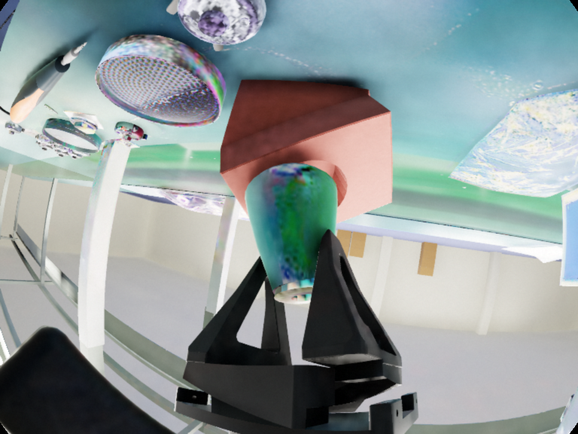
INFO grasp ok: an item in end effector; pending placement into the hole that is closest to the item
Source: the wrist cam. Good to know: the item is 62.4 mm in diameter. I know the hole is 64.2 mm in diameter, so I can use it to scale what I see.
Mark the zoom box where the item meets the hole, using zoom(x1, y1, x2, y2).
zoom(120, 110, 430, 420)
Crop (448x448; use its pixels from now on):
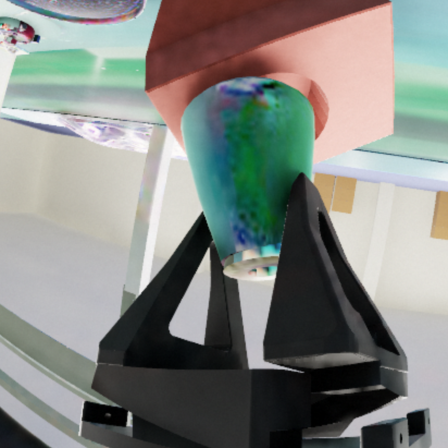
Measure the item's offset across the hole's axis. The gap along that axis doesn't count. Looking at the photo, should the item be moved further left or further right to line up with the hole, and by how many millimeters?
Further right, 10.7 mm
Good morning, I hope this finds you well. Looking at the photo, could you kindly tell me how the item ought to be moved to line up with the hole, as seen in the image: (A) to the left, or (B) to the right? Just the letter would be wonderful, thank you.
B
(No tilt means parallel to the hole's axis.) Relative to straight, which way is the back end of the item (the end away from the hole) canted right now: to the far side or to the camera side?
Far side
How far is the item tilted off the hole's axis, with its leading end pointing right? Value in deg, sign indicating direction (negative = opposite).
10.4
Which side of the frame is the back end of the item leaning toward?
Left
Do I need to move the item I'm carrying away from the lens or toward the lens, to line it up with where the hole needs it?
I need to move it away from the lens.
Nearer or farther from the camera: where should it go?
farther
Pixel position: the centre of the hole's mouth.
(271, 124)
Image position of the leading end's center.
(247, 120)
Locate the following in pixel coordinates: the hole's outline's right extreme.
(328, 103)
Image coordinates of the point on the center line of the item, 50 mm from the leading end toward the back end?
(256, 217)
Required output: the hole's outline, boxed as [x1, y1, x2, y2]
[210, 72, 329, 165]
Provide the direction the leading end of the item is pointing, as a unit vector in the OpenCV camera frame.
[-0.07, -0.82, 0.57]
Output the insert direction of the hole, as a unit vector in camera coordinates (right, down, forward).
[-0.21, -0.71, 0.67]
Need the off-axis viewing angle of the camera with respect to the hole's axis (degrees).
44.5°
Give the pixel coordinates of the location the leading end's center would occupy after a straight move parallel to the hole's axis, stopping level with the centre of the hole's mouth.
(243, 109)
